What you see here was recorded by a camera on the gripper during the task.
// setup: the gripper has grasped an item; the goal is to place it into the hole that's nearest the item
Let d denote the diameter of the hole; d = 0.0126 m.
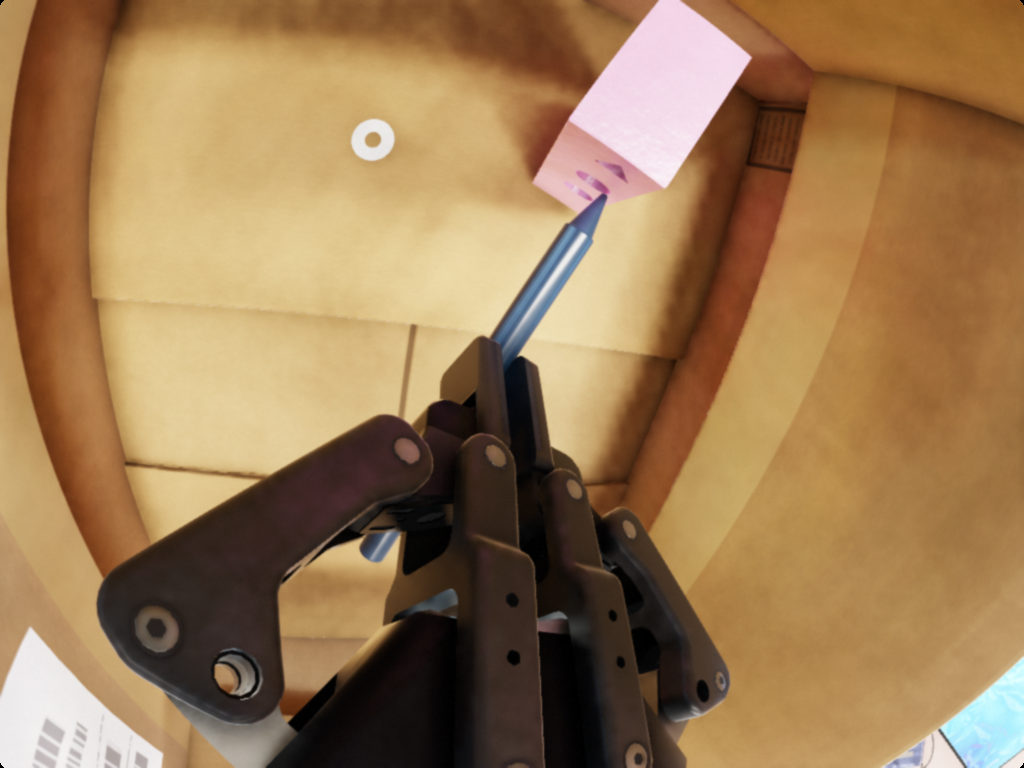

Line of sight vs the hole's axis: 76.9°

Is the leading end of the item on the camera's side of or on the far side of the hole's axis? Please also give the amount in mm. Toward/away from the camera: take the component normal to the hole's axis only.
Camera's side, 6.0 mm

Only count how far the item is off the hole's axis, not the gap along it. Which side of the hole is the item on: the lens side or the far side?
the lens side
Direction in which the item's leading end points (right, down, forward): [0.55, -0.82, -0.17]
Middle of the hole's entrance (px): (593, 182)

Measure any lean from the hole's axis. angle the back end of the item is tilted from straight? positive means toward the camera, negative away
+5.0°

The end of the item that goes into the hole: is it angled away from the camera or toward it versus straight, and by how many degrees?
Away from the camera, 5.0°
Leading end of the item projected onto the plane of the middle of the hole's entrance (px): (609, 188)
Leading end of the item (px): (605, 194)
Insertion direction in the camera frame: [0.54, -0.80, -0.25]
